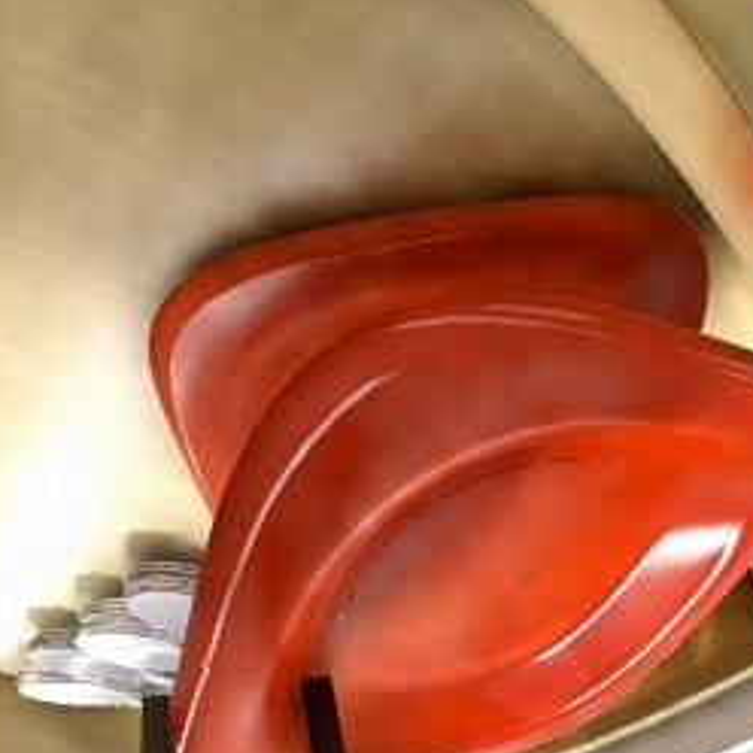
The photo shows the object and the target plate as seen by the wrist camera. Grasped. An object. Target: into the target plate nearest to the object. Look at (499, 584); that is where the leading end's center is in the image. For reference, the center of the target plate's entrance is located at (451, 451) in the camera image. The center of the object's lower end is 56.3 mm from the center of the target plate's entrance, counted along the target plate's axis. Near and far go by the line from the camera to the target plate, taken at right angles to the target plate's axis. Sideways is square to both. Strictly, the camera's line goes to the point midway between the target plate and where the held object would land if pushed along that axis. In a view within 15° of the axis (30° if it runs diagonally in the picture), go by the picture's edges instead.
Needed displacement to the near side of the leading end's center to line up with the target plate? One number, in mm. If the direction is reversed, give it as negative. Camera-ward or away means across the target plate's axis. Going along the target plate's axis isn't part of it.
-18
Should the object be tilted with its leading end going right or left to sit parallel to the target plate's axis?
Right
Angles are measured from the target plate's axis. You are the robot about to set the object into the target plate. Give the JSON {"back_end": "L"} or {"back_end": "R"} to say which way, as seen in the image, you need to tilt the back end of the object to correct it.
{"back_end": "L"}
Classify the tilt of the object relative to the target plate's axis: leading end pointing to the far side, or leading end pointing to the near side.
Far side
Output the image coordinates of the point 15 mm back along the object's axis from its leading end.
(527, 636)
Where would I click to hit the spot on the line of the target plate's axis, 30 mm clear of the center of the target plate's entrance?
(475, 533)
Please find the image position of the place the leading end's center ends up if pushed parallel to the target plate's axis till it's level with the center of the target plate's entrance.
(448, 410)
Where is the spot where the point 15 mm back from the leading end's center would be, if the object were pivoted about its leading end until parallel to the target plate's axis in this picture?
(514, 642)
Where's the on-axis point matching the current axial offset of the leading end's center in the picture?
(497, 618)
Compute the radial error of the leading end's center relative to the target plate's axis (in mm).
18 mm
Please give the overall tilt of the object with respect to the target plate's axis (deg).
12°
